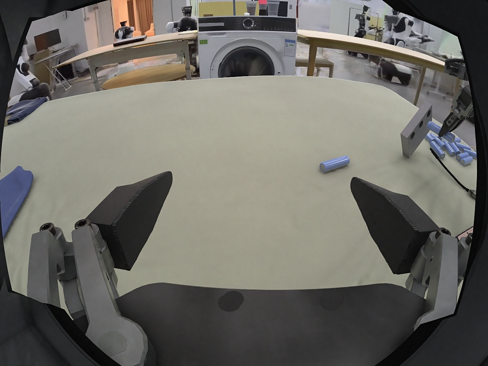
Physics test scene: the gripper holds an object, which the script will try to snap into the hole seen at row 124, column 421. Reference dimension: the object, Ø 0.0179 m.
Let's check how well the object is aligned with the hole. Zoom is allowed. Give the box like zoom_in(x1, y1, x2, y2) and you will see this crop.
zoom_in(388, 80, 488, 180)
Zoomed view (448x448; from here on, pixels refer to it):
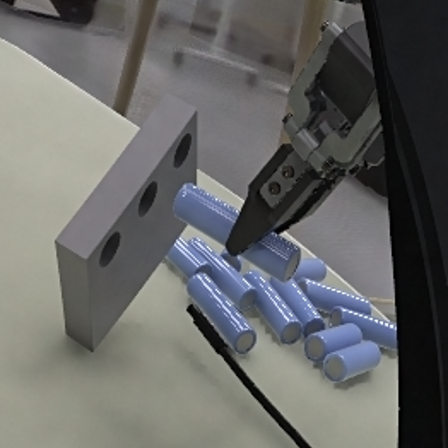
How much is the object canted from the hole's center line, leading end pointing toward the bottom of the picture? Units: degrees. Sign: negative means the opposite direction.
0
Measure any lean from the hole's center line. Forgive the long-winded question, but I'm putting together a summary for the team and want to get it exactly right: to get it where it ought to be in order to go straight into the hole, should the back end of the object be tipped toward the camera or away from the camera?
Away
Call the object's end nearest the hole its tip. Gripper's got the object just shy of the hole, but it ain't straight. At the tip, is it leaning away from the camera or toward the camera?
Away
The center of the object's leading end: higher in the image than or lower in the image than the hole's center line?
higher
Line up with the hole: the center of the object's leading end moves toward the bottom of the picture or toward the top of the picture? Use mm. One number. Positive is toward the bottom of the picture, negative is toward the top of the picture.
8
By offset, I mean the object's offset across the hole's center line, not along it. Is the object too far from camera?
No
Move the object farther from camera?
Yes
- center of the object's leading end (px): (182, 199)
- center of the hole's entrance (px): (147, 199)
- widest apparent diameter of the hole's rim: 39 px
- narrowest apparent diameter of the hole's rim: 13 px
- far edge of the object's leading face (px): (189, 203)
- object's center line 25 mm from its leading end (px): (224, 224)
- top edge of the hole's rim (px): (155, 181)
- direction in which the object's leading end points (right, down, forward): [-0.34, -0.56, 0.75]
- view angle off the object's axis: 65 degrees
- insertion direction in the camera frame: [-0.45, -0.56, 0.69]
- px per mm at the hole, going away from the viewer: 0.7
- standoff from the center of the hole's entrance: 21 mm
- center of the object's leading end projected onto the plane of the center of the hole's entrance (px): (146, 178)
